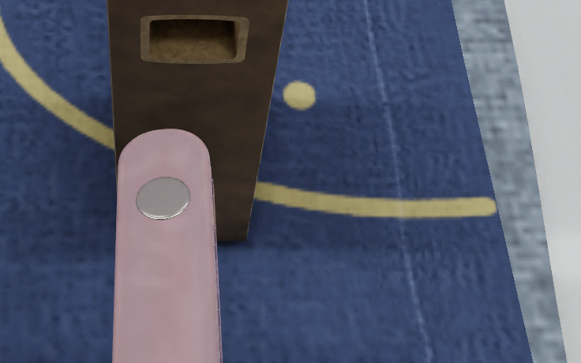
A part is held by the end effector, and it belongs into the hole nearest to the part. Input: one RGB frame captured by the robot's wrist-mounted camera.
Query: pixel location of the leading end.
(166, 145)
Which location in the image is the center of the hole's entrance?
(193, 40)
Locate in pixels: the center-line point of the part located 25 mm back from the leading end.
(168, 312)
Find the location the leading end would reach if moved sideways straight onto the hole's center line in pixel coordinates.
(196, 147)
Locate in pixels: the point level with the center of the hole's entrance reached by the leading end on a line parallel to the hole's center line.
(165, 38)
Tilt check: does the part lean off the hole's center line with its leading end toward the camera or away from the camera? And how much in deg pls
away, 8°
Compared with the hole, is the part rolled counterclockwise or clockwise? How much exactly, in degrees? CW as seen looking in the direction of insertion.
counterclockwise, 8°
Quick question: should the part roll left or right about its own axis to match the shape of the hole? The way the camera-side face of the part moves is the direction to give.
right
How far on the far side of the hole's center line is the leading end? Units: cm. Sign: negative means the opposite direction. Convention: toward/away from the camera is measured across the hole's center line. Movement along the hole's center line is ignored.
-0.1
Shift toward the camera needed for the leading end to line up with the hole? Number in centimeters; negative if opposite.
-0.1
